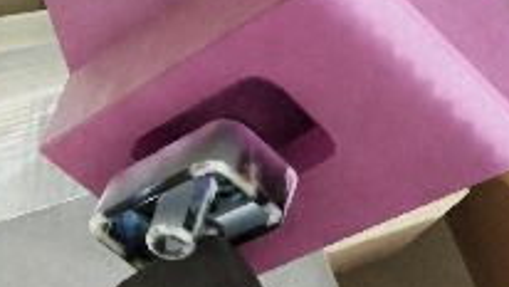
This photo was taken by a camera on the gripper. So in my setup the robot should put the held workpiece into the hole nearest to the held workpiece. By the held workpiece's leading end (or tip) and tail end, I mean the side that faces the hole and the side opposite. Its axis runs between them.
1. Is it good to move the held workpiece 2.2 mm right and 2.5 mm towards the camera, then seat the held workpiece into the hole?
Yes. It's already straight, so go ahead.

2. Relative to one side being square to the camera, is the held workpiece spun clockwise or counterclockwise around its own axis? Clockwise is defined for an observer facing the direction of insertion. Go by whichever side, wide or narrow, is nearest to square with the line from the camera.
Clockwise
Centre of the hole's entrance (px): (230,150)
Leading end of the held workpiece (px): (200,174)
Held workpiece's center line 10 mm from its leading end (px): (179,255)
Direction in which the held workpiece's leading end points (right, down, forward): [0.22, -0.73, 0.65]
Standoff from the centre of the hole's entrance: 1.9 mm
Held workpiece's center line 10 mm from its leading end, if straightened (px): (176,253)
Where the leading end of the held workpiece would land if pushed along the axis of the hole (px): (205,160)
